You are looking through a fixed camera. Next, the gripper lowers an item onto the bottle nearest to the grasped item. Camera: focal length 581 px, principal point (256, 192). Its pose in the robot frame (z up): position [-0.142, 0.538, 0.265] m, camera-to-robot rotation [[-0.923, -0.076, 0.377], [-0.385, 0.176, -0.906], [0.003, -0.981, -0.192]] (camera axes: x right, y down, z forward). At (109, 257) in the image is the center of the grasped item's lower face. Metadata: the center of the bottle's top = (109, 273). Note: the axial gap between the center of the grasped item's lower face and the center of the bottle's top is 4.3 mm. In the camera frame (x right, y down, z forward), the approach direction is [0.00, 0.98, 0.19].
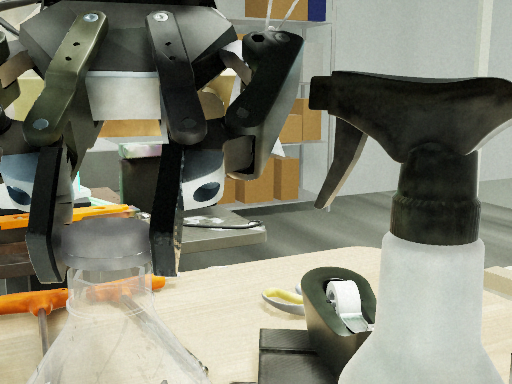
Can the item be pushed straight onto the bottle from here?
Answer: Yes. It's lined up and straight, so push it straight on.

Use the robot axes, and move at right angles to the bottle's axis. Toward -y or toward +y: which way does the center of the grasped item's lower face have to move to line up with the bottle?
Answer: +y

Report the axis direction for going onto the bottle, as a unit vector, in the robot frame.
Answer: [0.00, 0.00, -1.00]

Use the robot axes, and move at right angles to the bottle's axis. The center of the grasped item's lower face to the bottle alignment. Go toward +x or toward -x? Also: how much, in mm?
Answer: 0.9 mm -x

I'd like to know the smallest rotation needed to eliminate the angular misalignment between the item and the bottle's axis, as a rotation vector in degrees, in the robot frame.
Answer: [-1, 0, 0]

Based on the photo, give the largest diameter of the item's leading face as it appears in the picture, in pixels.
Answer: 93

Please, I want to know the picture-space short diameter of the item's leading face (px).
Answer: 25

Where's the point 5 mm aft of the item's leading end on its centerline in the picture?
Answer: (108, 241)

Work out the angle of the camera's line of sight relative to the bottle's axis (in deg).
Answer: 72

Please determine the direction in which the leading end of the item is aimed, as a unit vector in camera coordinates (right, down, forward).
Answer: [-0.01, 0.98, 0.18]

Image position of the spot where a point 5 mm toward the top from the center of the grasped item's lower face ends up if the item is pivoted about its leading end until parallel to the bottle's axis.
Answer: (108, 241)

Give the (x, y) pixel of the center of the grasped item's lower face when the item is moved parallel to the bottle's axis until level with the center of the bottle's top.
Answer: (109, 271)
